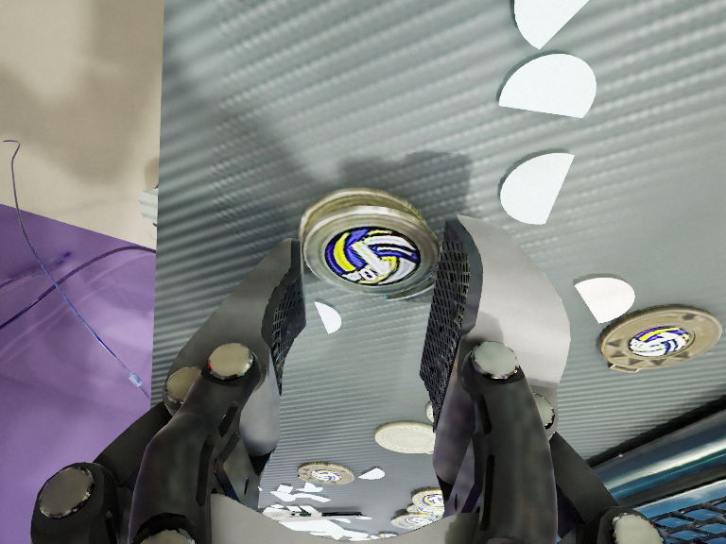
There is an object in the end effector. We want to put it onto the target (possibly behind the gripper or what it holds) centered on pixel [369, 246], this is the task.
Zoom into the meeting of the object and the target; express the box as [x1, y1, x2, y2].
[280, 70, 580, 370]
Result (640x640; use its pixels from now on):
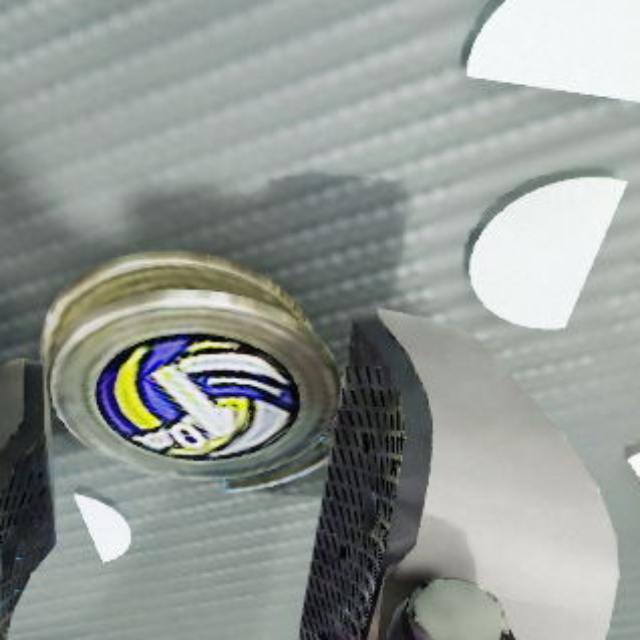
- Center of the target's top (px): [191, 376]
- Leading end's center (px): [203, 398]
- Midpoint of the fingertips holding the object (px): [193, 386]
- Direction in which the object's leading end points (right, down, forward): [0.06, -0.81, 0.58]
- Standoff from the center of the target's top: 5 mm
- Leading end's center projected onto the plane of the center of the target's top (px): [206, 370]

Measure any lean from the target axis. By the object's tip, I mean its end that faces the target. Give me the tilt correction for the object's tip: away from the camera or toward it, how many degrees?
Away from the camera, 6°

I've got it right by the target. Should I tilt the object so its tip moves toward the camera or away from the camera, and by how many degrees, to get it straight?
Tip away from the camera, 6°

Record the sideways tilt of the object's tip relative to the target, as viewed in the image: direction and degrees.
Left, 2°

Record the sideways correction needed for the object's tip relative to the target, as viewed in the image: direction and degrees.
Right, 2°

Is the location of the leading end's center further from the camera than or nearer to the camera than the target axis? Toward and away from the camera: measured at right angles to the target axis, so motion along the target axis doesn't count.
Nearer
